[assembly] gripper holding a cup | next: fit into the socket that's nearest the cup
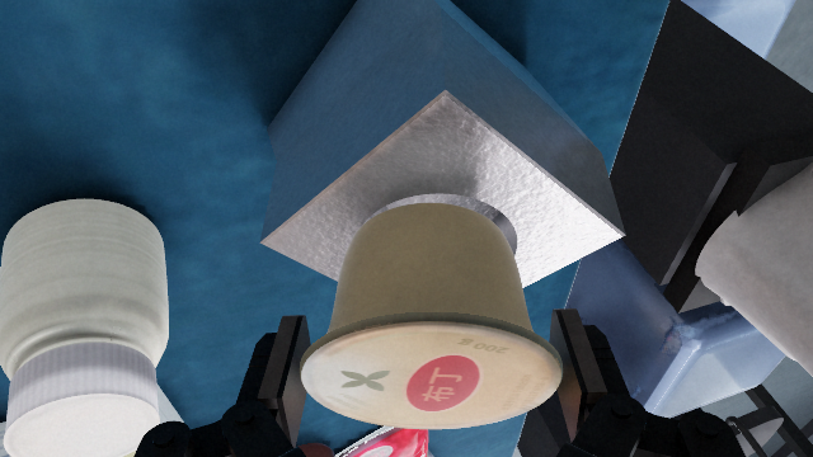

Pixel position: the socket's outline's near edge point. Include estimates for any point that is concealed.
(435, 193)
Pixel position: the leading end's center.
(428, 249)
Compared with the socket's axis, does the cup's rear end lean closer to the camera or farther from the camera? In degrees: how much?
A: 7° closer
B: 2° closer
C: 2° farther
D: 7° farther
C
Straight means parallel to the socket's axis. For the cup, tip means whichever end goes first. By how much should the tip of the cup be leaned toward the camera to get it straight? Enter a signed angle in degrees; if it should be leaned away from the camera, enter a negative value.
-2°
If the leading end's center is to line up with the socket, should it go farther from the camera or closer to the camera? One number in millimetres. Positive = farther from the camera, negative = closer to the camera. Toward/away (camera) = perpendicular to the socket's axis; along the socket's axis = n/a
21
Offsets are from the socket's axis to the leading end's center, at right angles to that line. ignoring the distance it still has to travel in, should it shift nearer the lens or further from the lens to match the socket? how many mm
further from the lens, 21 mm
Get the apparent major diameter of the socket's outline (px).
161 px
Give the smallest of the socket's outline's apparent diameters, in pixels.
99 px
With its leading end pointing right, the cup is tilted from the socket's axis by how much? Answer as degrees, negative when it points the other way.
0
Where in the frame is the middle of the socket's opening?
(436, 248)
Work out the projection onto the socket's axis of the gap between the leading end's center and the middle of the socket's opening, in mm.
16 mm
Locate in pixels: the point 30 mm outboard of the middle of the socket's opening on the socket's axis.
(438, 314)
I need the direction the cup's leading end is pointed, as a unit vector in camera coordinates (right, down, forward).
[0.01, -0.79, 0.61]
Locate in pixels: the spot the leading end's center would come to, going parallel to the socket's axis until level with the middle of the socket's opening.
(427, 214)
